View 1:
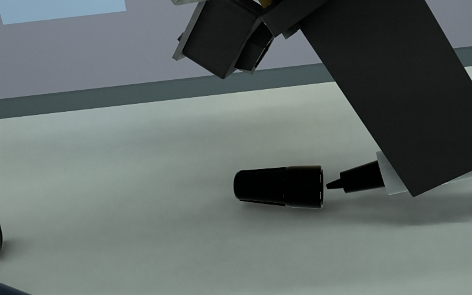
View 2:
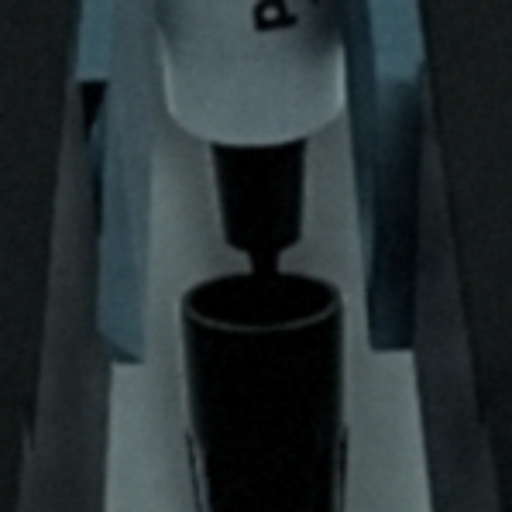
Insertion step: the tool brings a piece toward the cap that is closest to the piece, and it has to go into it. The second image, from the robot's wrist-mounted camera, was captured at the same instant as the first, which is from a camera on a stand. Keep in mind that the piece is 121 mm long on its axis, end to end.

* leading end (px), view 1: (327, 186)
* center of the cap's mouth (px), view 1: (321, 186)
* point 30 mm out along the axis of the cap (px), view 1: (409, 188)
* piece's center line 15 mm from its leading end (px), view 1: (368, 176)
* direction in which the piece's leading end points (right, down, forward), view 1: [-0.89, 0.27, 0.36]
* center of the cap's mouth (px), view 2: (261, 298)
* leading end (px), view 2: (265, 281)
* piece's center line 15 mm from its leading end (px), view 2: (258, 145)
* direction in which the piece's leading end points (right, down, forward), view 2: [0.06, 0.90, 0.43]
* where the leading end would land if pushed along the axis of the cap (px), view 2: (266, 299)
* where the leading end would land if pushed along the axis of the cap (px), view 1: (321, 186)
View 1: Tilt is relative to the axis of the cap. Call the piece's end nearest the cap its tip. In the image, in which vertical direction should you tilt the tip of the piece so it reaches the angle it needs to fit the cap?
Up
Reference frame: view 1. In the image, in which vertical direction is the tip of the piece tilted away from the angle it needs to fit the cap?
Down
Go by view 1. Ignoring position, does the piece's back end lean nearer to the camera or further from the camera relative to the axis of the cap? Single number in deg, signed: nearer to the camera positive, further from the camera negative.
7.1
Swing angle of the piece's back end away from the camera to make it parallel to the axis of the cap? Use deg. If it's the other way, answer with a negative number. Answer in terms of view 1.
7.1
